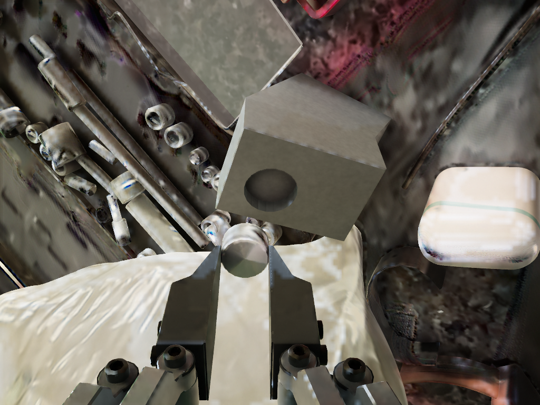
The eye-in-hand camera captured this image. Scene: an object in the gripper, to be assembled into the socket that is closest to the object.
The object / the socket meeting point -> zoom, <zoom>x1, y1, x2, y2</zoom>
<zoom>180, 140, 350, 310</zoom>
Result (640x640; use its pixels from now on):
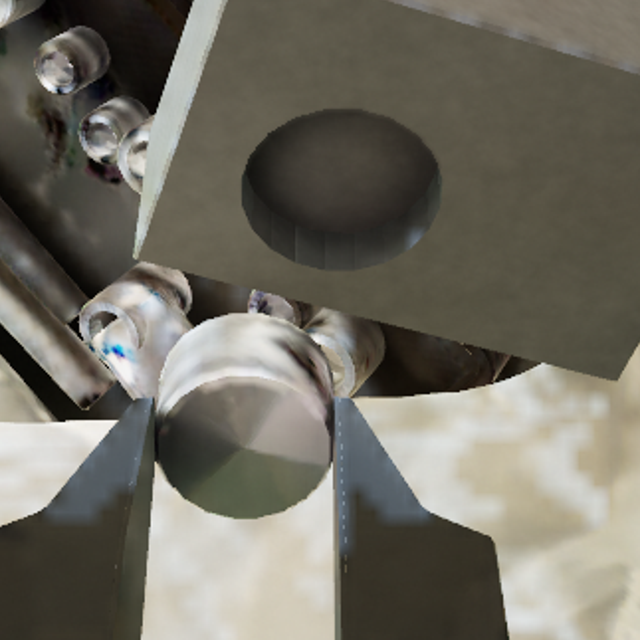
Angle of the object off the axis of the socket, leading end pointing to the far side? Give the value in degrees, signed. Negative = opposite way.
+11
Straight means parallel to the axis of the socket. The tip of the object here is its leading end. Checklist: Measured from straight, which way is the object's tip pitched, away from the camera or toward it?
The tip is pitched 11° away from the camera.
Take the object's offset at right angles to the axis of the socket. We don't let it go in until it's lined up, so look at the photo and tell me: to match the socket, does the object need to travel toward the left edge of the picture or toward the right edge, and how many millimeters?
Toward the right edge, 10.0 mm
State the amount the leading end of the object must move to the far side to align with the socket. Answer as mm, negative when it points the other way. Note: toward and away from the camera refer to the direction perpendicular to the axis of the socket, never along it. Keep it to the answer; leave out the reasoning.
-7.5
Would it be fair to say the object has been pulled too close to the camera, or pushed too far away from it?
pushed
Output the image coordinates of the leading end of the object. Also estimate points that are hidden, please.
(247, 384)
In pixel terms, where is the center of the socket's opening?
(341, 192)
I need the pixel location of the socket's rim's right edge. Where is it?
(442, 193)
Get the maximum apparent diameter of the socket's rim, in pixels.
201 px
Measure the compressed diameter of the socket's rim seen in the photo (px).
161 px
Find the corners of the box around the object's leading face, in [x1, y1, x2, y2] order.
[161, 310, 333, 456]
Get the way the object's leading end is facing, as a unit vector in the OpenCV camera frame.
[-0.02, -0.46, 0.89]
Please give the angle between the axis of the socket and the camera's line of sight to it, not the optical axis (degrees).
36 degrees
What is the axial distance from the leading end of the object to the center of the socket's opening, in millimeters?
24.1 mm
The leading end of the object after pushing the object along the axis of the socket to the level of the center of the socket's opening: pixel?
(253, 243)
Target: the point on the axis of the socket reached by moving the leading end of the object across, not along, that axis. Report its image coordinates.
(344, 331)
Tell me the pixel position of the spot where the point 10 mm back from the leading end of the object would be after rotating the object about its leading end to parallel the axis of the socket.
(244, 451)
